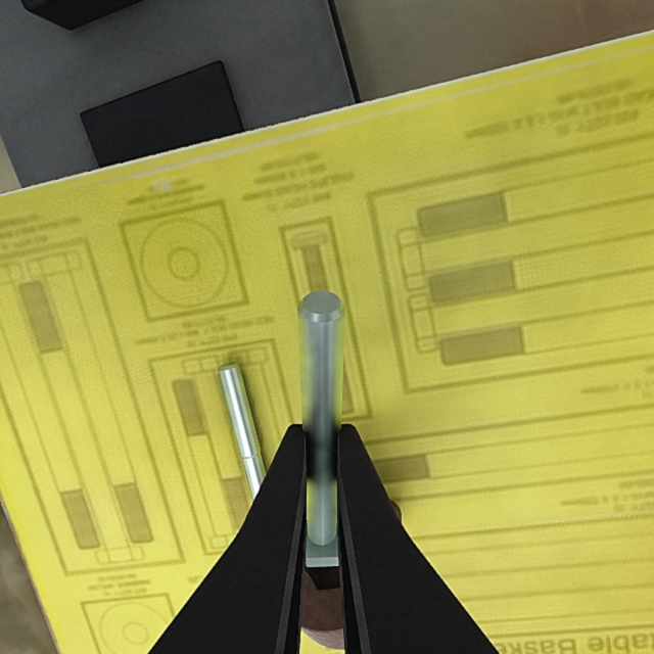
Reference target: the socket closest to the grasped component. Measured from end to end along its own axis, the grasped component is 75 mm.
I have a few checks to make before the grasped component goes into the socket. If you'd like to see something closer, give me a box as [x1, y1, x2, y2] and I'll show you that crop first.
[220, 390, 480, 650]
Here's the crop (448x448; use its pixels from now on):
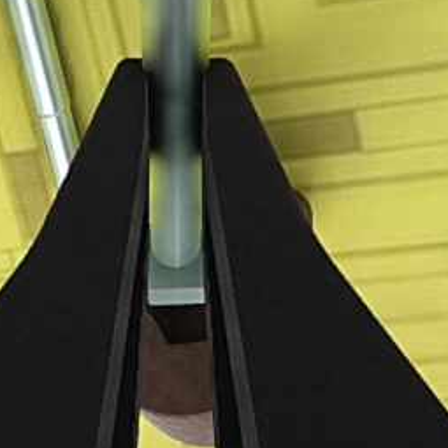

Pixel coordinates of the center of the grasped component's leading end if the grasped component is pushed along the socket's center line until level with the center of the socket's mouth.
[209, 312]

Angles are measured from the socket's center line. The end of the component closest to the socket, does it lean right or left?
It leans left.

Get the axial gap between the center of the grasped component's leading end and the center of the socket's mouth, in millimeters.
22.3 mm

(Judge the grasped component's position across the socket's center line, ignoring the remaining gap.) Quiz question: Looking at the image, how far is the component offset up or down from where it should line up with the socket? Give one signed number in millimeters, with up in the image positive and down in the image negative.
-2.8 mm

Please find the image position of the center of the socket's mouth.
[187, 296]

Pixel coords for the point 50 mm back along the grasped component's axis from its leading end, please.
[175, 31]

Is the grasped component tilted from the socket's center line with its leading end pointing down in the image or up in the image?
down

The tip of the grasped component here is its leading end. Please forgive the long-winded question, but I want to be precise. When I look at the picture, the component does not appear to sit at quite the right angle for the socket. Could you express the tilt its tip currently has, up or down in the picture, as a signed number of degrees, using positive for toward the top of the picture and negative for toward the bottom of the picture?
-8°

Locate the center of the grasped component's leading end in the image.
[175, 262]

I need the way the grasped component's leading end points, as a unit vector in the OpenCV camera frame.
[0.00, 0.76, 0.65]

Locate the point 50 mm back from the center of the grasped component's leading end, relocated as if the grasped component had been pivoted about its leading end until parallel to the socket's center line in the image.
[59, 90]
